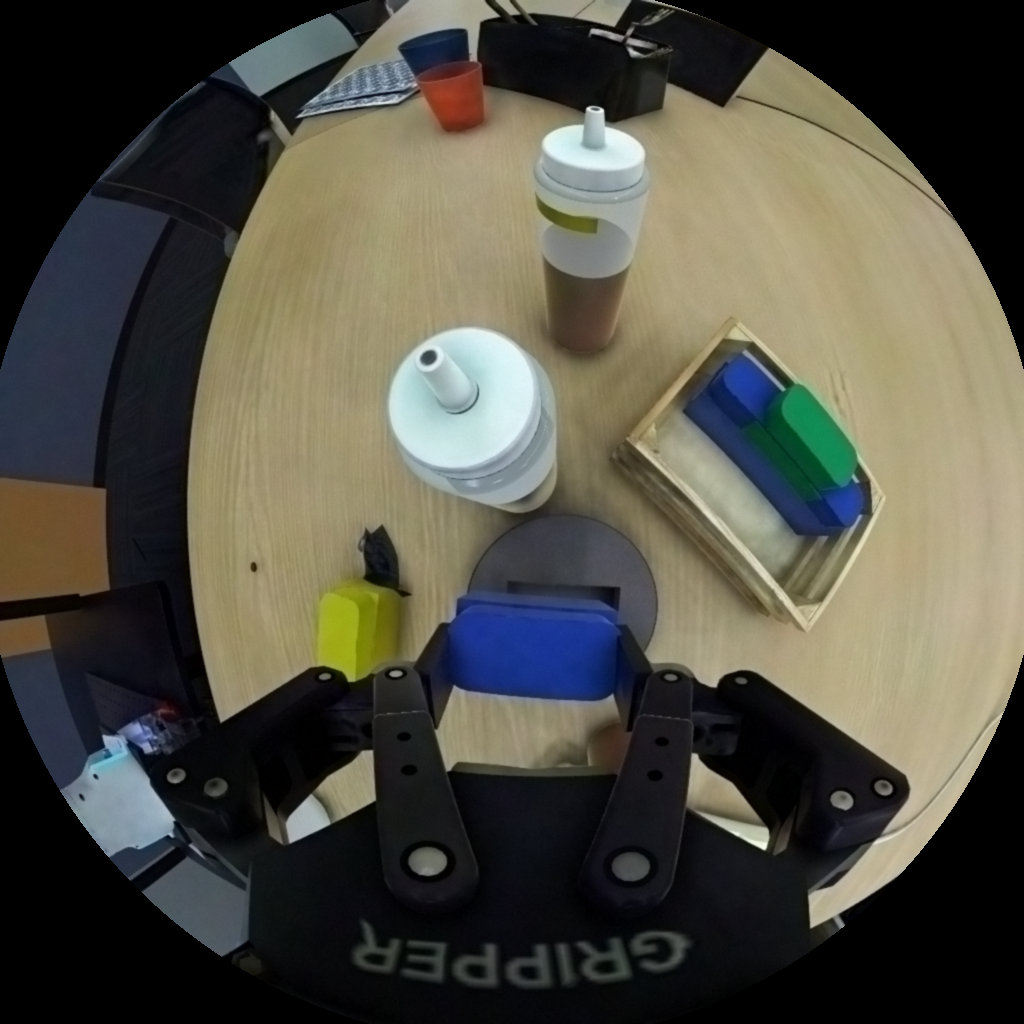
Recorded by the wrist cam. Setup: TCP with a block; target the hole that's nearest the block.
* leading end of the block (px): (533, 627)
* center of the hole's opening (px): (562, 612)
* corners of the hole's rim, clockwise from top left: (507, 580), (620, 587), (615, 641), (504, 635)
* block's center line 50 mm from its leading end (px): (534, 653)
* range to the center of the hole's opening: 21.0 cm
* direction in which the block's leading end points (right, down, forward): [0.05, 0.13, 0.99]
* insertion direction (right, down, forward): [0.12, 0.04, 0.99]
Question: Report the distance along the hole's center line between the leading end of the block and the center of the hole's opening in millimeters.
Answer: Unclear from nearly end-on: about 14 to 36 mm. A look from the side would help.
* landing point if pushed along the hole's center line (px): (537, 612)
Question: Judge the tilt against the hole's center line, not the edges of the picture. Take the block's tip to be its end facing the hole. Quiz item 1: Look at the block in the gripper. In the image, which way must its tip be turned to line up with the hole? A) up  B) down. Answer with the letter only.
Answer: A
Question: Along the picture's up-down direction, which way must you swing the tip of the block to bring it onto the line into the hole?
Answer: Upward
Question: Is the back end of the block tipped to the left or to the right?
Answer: right
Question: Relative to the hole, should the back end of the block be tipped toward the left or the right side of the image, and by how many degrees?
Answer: Toward the left side, 3.7 degrees
